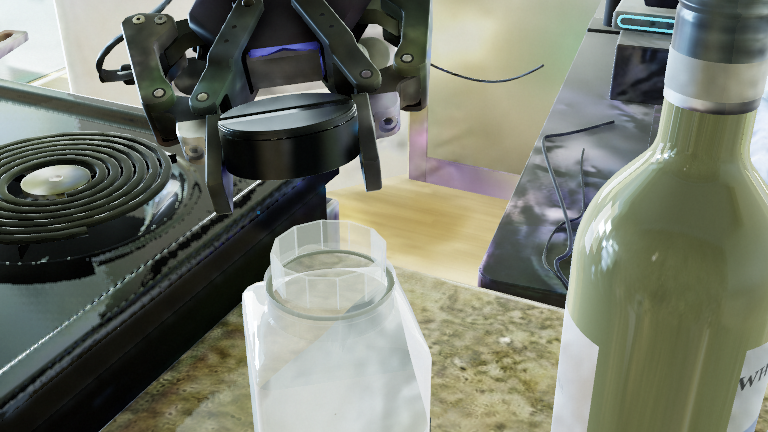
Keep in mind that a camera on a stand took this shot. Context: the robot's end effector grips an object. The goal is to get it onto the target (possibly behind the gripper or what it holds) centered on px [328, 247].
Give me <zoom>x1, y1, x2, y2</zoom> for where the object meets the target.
<zoom>140, 80, 450, 390</zoom>
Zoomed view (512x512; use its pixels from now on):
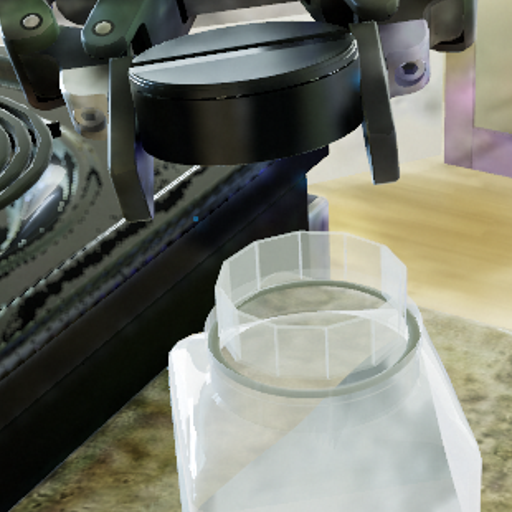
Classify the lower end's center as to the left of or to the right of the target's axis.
Left
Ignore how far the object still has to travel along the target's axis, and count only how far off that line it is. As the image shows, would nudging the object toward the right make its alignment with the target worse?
No
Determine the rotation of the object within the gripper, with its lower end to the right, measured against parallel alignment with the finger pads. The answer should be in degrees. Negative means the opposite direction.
-0.4
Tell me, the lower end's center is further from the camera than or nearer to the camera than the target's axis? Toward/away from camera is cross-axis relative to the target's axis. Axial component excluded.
Further
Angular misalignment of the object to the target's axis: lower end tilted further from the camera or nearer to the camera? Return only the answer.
Nearer
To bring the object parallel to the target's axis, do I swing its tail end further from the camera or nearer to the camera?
Nearer
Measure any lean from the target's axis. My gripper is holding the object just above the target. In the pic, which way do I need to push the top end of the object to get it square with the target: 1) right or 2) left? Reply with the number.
1
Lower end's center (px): [254, 127]
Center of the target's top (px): [311, 277]
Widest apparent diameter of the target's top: 191 px
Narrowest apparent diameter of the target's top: 98 px
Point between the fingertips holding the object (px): [260, 193]
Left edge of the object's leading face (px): [141, 141]
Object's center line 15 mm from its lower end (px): [245, 68]
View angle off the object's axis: 72.5°
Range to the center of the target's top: 36.2 cm
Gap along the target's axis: 39 mm
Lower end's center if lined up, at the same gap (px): [306, 138]
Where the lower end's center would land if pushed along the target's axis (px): [262, 264]
